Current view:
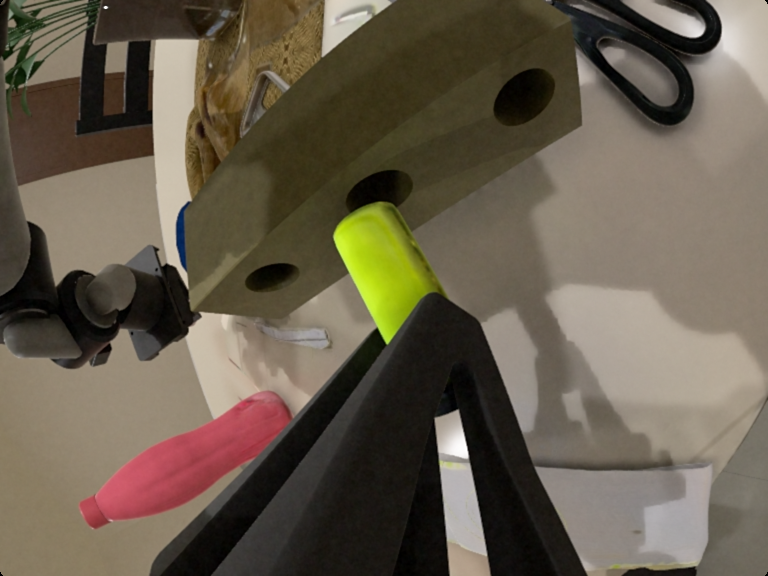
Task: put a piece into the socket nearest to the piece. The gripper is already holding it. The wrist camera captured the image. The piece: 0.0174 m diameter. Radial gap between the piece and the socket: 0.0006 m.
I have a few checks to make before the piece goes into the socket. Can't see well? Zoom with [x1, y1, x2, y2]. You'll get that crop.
[230, 140, 550, 460]
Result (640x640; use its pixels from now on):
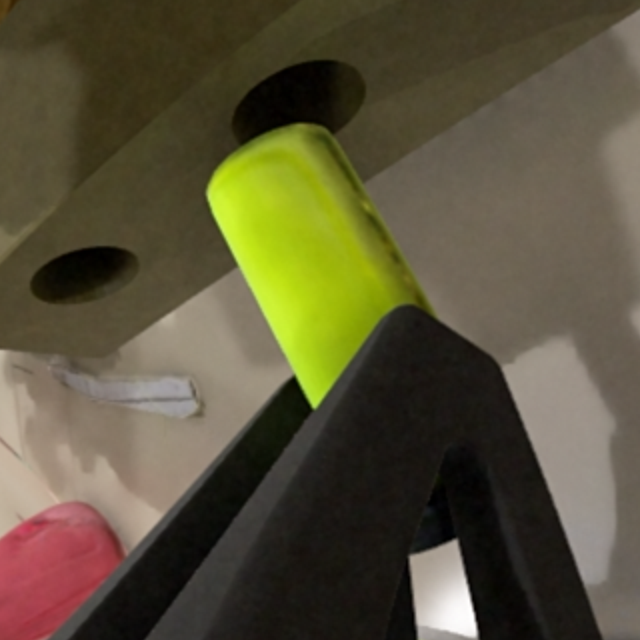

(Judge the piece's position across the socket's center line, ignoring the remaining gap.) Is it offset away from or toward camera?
Toward

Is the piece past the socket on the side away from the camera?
No

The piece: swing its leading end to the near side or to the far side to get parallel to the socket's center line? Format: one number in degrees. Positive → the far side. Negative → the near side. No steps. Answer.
10

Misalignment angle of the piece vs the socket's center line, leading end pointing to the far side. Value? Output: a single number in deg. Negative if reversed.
-10

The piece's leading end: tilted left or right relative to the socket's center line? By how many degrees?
6° left

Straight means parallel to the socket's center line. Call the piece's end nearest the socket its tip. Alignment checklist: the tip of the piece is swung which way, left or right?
left

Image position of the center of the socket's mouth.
[300, 110]

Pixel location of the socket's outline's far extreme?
[313, 146]

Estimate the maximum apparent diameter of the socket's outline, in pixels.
143

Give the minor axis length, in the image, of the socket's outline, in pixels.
82

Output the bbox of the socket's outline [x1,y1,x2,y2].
[231, 59, 366, 154]

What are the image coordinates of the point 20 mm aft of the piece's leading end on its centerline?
[344, 303]

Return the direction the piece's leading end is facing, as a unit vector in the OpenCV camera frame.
[-0.46, -0.87, 0.19]

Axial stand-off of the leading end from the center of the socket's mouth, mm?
6.6 mm

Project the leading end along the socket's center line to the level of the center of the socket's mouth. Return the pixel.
[250, 121]
